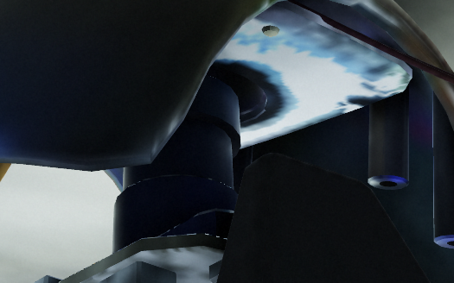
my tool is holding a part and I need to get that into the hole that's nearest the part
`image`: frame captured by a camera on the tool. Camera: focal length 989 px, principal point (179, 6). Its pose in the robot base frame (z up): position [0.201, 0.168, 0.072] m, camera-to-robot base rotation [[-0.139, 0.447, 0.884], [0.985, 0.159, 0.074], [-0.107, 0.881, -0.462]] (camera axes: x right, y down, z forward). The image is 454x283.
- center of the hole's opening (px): (180, 96)
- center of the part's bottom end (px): (177, 103)
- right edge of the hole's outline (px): (266, 106)
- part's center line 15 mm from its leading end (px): (178, 205)
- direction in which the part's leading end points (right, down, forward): [-0.01, -0.78, 0.63]
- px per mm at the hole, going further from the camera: 2.7
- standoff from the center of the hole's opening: 3.3 mm
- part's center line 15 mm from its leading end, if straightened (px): (164, 213)
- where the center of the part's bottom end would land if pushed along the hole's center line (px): (180, 80)

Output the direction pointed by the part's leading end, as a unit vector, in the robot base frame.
[0.21, -0.08, -0.97]

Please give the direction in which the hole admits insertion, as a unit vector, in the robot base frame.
[0.00, 0.00, -1.00]

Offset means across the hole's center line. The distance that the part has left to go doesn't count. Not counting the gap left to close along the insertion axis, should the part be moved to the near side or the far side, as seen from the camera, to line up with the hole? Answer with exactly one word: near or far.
far

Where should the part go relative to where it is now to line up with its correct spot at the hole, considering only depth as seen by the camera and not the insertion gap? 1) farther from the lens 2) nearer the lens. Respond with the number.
1

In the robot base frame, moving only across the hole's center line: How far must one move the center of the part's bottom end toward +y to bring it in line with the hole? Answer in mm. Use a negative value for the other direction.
0.9

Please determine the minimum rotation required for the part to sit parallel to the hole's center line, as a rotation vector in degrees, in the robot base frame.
[5, 12, 0]

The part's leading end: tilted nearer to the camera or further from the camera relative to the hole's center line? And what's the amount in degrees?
12° further

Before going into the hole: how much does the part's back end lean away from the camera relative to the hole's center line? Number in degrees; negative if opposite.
-12
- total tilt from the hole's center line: 13°
